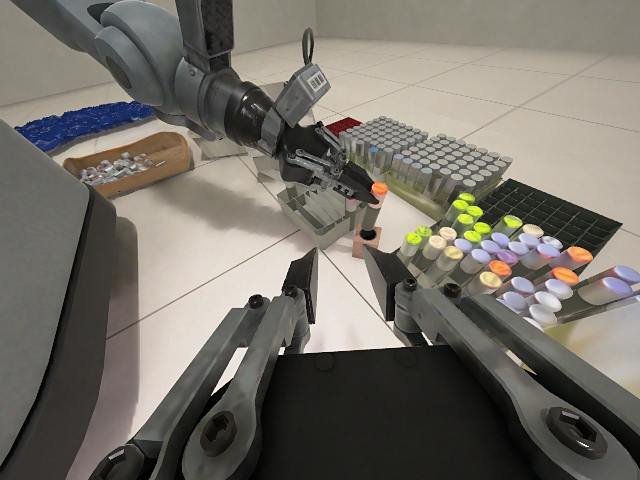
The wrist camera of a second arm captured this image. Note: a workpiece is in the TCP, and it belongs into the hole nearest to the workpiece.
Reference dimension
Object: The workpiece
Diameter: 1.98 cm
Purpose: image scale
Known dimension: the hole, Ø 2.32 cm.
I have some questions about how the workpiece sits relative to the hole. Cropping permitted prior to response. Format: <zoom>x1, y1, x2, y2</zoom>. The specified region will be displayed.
<zoom>340, 170, 440, 270</zoom>
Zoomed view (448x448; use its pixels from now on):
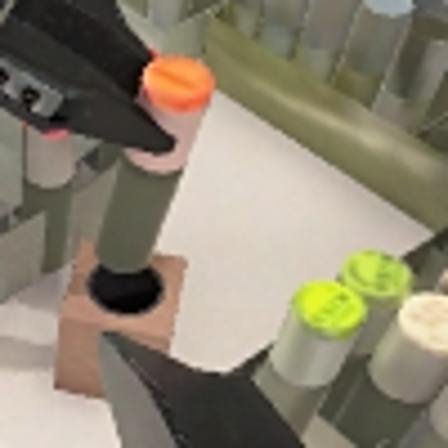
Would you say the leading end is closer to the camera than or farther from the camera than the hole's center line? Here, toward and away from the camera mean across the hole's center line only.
farther
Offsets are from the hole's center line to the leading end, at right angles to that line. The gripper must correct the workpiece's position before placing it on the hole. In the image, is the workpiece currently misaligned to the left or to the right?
To the left
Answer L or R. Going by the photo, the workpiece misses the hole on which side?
L
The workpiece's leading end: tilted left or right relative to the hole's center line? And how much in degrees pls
6 degrees left
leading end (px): (121, 253)
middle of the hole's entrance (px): (125, 286)
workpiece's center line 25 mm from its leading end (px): (137, 206)
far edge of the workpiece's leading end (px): (124, 233)
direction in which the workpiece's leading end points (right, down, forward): [0.00, 0.56, 0.83]
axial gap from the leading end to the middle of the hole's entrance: 0.003 m
